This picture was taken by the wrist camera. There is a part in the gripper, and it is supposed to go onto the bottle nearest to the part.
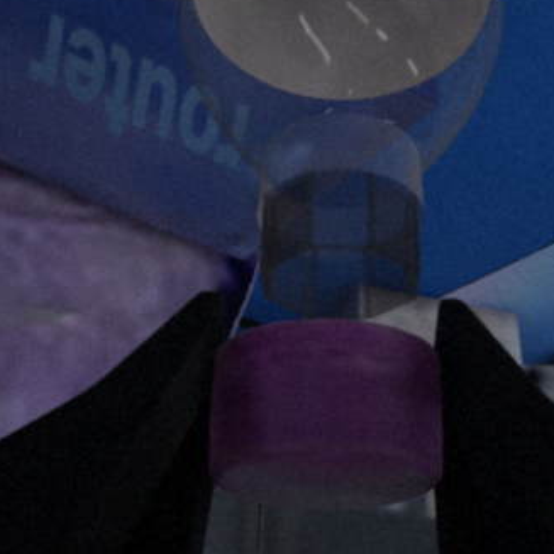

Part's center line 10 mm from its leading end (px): (326, 435)
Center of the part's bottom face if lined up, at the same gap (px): (339, 378)
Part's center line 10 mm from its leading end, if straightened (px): (326, 435)
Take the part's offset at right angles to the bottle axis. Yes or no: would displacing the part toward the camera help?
No
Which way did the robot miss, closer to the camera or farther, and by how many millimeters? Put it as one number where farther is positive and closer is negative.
-4.4 mm
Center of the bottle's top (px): (340, 285)
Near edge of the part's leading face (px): (326, 316)
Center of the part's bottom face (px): (327, 366)
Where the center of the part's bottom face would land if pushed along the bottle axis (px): (328, 270)
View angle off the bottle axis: 61°
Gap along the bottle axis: 15.1 mm
